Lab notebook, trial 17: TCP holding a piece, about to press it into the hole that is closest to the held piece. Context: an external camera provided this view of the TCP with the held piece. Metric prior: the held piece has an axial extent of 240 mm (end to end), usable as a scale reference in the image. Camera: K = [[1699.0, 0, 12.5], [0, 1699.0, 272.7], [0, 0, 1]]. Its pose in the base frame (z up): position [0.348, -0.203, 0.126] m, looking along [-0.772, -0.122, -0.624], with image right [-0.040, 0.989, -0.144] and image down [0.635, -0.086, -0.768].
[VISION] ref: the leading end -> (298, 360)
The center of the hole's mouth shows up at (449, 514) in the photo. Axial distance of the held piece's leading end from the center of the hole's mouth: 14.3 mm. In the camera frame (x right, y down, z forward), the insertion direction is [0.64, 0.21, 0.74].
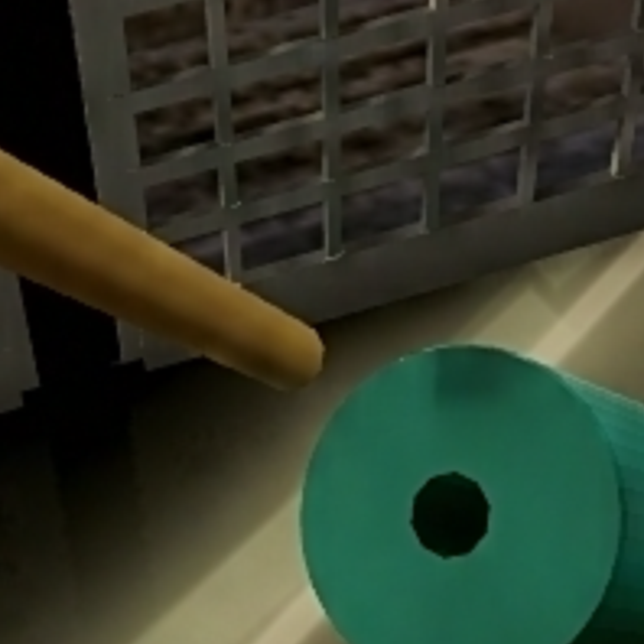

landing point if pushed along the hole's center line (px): (398, 393)
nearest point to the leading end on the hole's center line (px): (349, 492)

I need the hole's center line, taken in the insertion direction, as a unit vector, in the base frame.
[-0.47, 0.52, -0.71]

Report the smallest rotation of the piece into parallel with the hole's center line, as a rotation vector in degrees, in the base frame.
[5, 2, -1]

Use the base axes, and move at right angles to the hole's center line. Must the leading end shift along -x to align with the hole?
no

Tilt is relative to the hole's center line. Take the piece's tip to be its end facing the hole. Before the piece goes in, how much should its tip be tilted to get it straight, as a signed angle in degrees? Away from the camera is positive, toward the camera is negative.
-3°

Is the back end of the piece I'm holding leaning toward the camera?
Yes.

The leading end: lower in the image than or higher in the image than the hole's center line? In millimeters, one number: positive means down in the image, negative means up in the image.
-7.4

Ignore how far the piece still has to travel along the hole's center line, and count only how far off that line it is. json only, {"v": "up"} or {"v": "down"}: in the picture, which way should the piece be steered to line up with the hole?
{"v": "down"}

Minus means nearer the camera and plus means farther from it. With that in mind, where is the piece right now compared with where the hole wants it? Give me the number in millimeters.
+6.3 mm

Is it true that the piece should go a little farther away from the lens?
No
